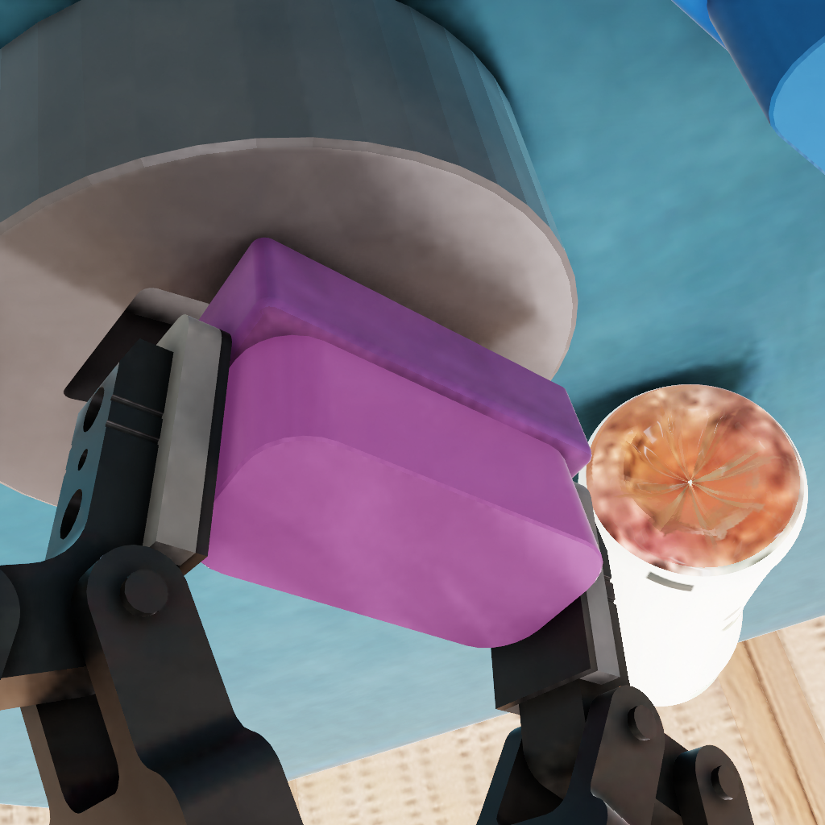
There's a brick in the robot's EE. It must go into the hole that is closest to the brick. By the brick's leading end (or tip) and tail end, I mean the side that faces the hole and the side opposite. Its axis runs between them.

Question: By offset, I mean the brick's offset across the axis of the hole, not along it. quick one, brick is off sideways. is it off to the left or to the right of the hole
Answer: to the right
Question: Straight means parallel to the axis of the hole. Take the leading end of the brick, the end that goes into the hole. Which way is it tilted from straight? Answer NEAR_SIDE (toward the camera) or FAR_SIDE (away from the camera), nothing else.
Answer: FAR_SIDE
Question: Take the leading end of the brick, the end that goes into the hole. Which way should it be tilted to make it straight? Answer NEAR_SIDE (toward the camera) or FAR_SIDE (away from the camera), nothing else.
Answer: NEAR_SIDE
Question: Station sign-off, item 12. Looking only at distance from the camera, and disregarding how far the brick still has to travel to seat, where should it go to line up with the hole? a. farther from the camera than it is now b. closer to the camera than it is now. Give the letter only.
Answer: a
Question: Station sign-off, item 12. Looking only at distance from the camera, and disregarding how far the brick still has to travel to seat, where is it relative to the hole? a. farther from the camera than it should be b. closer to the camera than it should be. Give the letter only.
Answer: b
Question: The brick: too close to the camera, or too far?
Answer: Too close
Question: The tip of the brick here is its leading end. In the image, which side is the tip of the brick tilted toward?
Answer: Right
